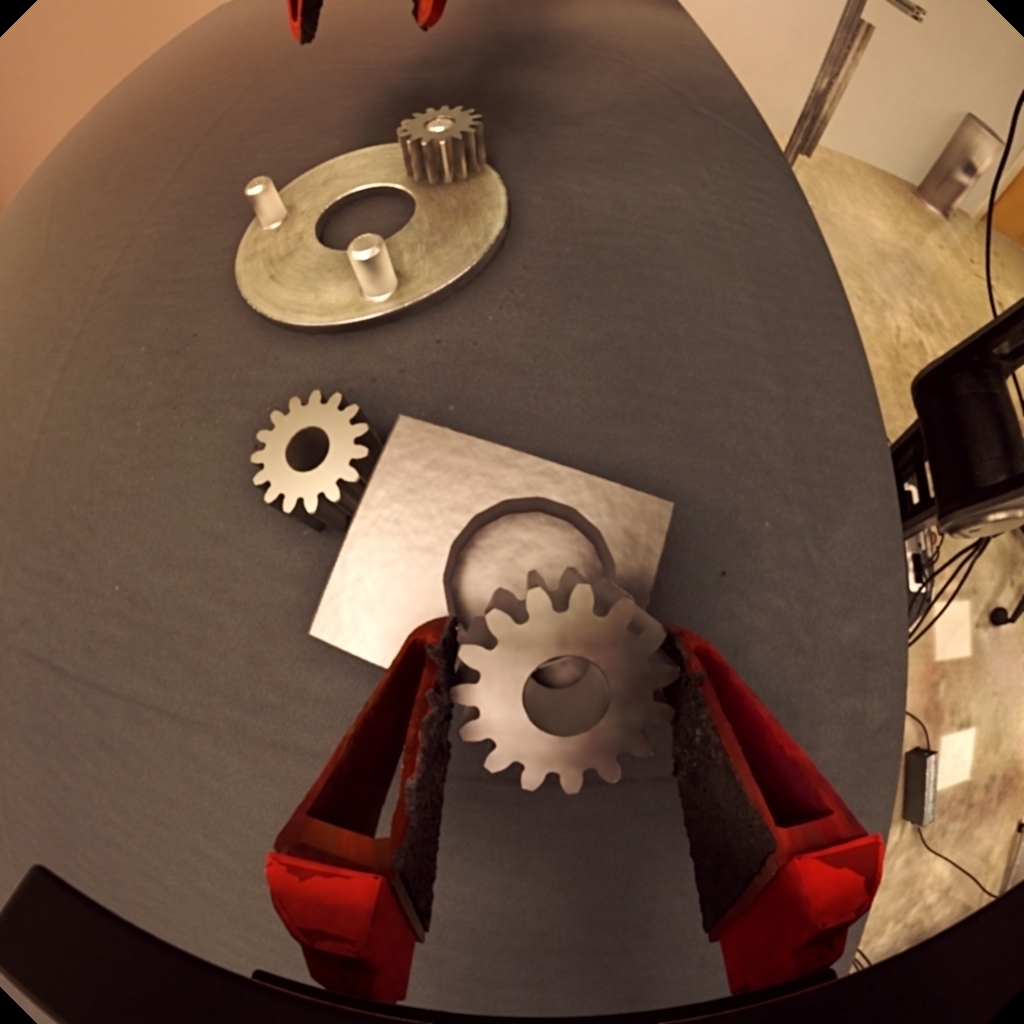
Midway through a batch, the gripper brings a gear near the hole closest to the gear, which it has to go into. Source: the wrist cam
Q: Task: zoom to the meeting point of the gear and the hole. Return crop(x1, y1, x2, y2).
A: crop(280, 340, 880, 940)
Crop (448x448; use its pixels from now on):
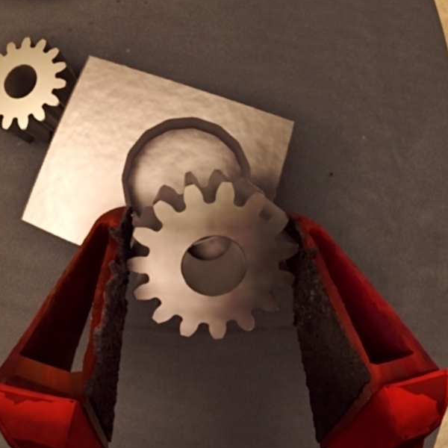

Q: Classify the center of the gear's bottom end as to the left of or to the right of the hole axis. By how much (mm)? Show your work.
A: Bottom at [207, 237], hole at [186, 179]
Gap along the axis ≈ 6.9 mm
Pushed straight in, it lands at [206, 236]
Its miss has a component of 19.0 px right
Scale that way ≈ 3.06 px/mm
Offset = 19.0 / 3.06 = 6.2 mm
Answer: Right, 6.2 mm

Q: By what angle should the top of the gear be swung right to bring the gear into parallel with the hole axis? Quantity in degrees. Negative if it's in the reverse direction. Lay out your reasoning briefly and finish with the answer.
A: Bottom at [207, 237]
20 mm back along its center line: [212, 259]
If it were straight, that would be at [213, 239]
The difference has a component of 0.8 px left
At about 3.96 px/mm, that's 0.8 / 3.96 = 0.2 mm
Its top leans asin(0.2 / 20) = 1° that way, so its bottom points right
Answer: 1

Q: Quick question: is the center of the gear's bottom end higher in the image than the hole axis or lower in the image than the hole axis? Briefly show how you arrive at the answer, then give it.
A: Bottom at [207, 237], hole at [186, 179]
Gap along the axis ≈ 6.9 mm
Pushed straight in, it lands at [206, 236]
Its miss has a component of 57.3 px toward the bottom of the picture
Scale that way ≈ 3.04 px/mm
Offset = 57.3 / 3.04 = 18.8 mm
Answer: Lower

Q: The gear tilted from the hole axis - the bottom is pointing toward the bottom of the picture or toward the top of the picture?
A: Up

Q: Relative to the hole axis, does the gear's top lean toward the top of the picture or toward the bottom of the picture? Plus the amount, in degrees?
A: Down, 14°
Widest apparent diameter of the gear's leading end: 137 px
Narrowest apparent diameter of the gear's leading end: 128 px
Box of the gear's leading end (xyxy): [138, 169, 274, 298]
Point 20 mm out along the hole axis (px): [187, 170]
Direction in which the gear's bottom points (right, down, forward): [0.03, 0.01, 1.00]
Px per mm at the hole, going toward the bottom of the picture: 3.0
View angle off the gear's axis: 17°
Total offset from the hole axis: 19.8 mm
